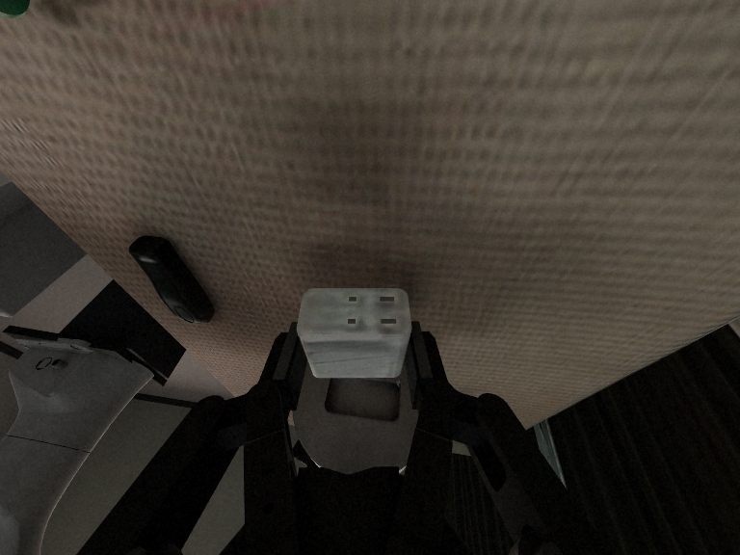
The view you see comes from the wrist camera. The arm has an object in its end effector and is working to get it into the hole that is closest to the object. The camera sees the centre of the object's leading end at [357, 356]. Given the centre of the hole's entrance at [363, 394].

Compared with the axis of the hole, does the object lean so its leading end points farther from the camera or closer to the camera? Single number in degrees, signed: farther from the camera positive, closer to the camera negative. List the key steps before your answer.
Leading end at [357, 356]
30 mm back along its center line: [355, 331]
If it were straight, that would be at [356, 330]
The difference has a component of 0.5 px closer to the camera
At about 1.68 px/mm, that's 0.5 / 1.68 = 0.3 mm
Its back end leans asin(0.3 / 30) = 1° that way, so its leading end points farther from the camera
Answer: 1

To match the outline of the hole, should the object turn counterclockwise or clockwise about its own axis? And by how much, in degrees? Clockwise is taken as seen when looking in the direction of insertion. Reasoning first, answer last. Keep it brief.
Across its leading end, its midline runs from [314, 356] to [399, 355]
Matched to the hole, that would run from [315, 350] to [400, 361]
So it's rolled about 8° counterclockwise
Answer: clockwise, 8°
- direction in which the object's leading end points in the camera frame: [-0.01, 0.65, 0.76]
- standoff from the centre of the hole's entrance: 69.2 mm
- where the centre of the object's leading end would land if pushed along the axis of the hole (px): [358, 394]
